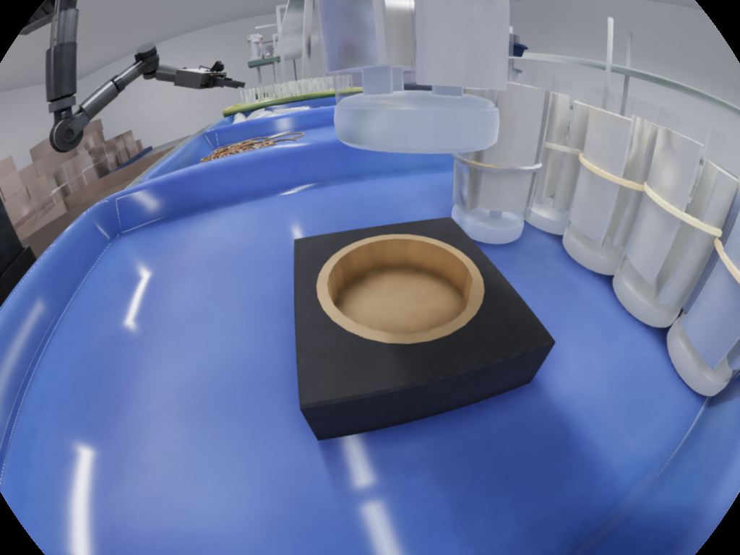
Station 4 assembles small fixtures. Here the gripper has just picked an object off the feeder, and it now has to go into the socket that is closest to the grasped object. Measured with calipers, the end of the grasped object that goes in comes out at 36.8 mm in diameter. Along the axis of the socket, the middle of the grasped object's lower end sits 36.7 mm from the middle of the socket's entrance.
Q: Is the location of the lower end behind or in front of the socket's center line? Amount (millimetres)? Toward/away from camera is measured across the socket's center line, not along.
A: behind, 6 mm
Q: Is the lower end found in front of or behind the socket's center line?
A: behind
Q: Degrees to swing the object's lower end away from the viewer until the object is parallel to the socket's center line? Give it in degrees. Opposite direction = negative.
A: 1
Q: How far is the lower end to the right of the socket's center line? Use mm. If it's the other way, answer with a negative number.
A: 3
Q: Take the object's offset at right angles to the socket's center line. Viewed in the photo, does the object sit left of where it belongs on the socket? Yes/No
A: No
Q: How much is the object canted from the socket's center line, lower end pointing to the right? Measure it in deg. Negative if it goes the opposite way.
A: 1
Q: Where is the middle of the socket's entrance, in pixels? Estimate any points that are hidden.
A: (400, 276)
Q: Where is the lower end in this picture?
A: (417, 136)
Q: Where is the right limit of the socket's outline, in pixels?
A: (472, 279)
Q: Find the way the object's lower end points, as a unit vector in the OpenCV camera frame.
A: [0.06, 0.79, 0.62]
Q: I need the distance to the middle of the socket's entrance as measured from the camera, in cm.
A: 8.1 cm
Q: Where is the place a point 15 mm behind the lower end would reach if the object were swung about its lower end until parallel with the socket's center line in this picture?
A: (416, 72)
